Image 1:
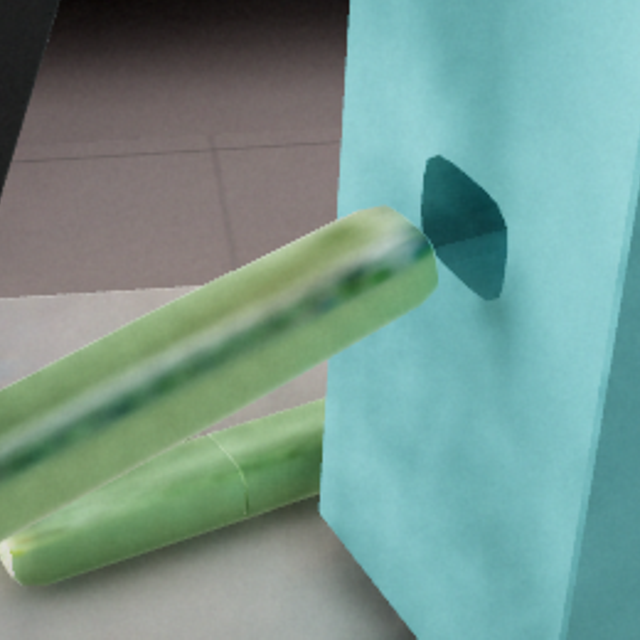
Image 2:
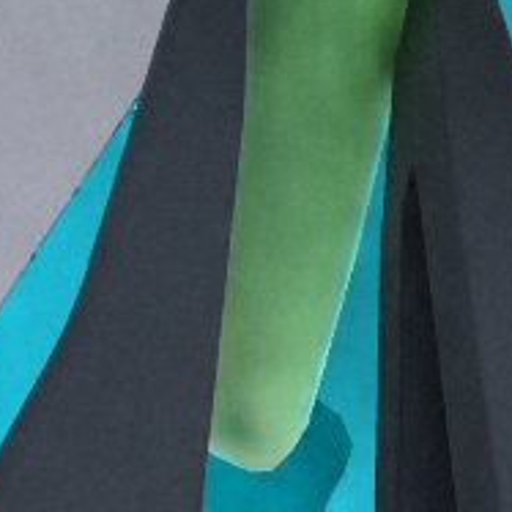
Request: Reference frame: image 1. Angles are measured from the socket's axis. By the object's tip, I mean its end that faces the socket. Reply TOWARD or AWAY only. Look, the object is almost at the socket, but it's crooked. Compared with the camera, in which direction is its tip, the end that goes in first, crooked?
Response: TOWARD
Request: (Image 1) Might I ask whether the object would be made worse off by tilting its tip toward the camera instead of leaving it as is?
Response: Yes
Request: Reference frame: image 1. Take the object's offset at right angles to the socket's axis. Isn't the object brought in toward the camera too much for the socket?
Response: Yes
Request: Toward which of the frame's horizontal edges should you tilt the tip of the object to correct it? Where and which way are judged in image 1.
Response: Toward the bottom edge
